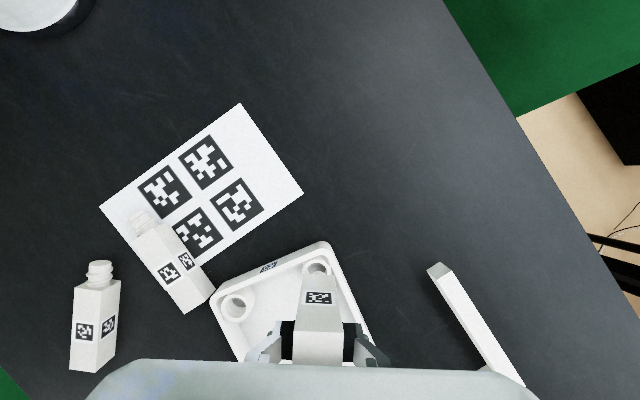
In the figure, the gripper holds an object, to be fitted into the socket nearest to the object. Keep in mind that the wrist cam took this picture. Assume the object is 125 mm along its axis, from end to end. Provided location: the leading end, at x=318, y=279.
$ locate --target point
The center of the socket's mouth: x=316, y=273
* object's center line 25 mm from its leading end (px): x=318, y=289
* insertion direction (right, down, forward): [0.00, -0.11, 0.99]
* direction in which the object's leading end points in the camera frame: [0.00, -0.06, 1.00]
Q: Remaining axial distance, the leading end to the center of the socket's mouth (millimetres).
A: Unclear from this far: probably 0 to 29 mm. A closer look would settle it.
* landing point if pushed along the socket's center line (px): x=318, y=276
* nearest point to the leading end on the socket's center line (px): x=316, y=277
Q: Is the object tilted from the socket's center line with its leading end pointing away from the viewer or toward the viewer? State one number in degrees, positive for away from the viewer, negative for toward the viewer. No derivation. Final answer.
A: +3
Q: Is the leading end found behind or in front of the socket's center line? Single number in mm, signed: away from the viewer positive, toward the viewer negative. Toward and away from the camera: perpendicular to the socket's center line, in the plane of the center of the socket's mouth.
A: +3.2
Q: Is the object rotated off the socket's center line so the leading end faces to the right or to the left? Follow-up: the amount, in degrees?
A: 0°
